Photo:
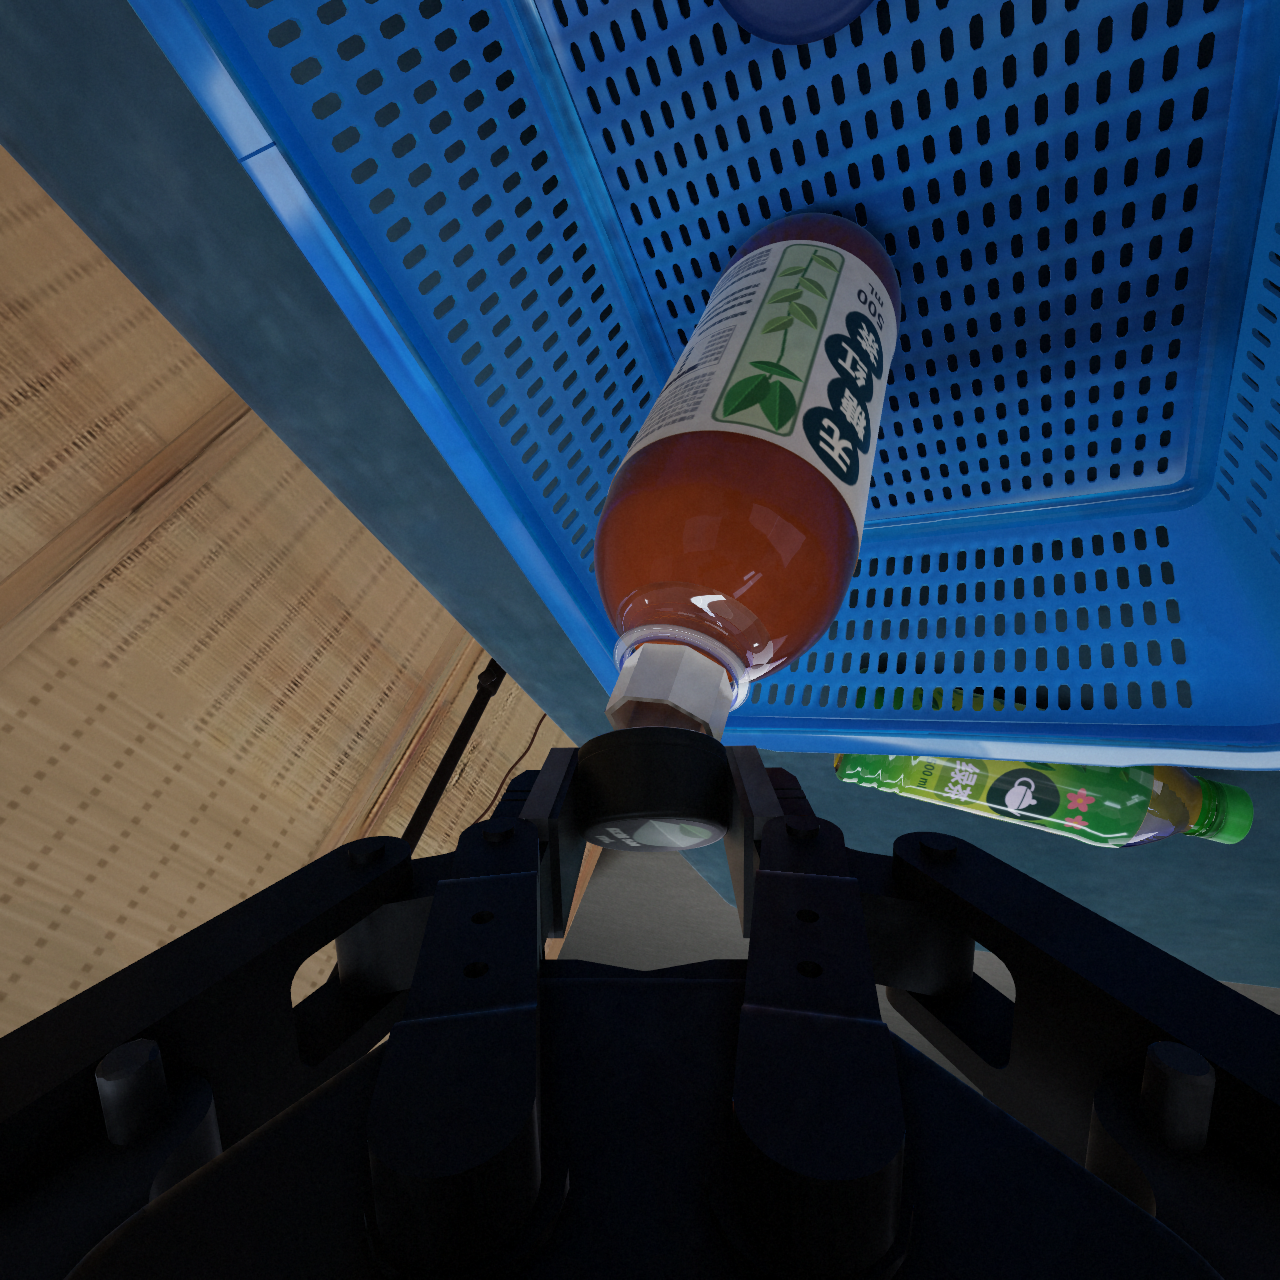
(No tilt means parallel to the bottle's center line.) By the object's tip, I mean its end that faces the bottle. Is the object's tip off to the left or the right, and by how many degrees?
The left, 19°
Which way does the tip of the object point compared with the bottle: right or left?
Left
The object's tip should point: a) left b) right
b
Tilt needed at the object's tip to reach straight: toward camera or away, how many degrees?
Away, 6°
